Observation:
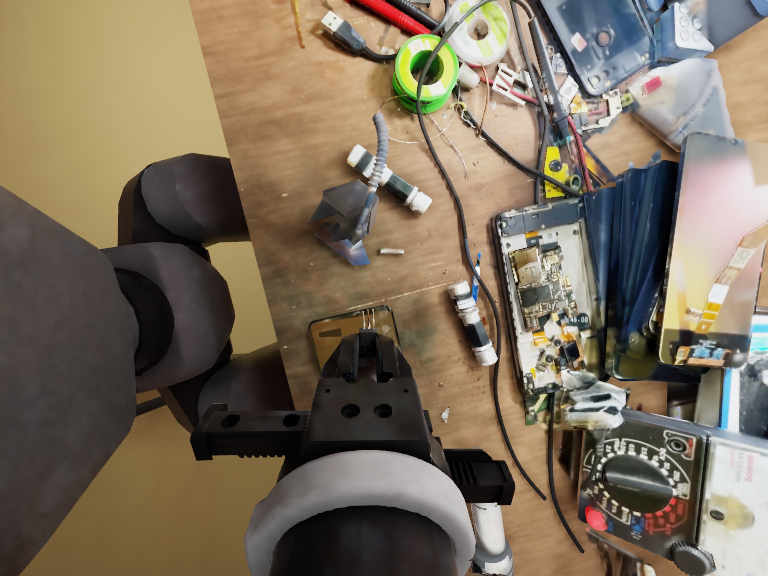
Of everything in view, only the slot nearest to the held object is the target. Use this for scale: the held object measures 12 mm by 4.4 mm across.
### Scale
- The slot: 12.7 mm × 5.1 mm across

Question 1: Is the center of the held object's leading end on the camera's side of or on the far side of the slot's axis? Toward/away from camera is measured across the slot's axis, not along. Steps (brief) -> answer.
Leading end at (366, 352), slot at (366, 355)
Gap along the axis ≈ 1.2 mm
Pushed straight in, it lands at (366, 353)
Its miss has a component of 1.5 px away from the camera
Scale that way ≈ 0.96 px/mm
Offset = 1.5 / 0.96 = 1.6 mm
Answer: Far side
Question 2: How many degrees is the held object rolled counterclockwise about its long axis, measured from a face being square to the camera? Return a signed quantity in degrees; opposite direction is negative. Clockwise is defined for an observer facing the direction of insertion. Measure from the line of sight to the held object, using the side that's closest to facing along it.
1
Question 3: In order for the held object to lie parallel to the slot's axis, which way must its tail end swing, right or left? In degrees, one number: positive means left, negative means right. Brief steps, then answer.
Leading end at (366, 352)
30 mm back along its center line: (367, 312)
If it were straight, that would be at (366, 310)
The difference has a component of 1.3 px right
At about 1.69 px/mm, that's 1.3 / 1.69 = 0.8 mm
Its tail end leans asin(0.8 / 30) = 2° that way, so its leading end points left
Answer: 2
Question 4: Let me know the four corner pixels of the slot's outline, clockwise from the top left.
(356, 352), (376, 352), (376, 357), (356, 357)
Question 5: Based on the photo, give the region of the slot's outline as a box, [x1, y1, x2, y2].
[356, 352, 376, 357]
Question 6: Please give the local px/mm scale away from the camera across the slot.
1.0
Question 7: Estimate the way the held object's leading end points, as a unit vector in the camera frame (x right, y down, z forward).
[-0.06, 0.89, 0.45]
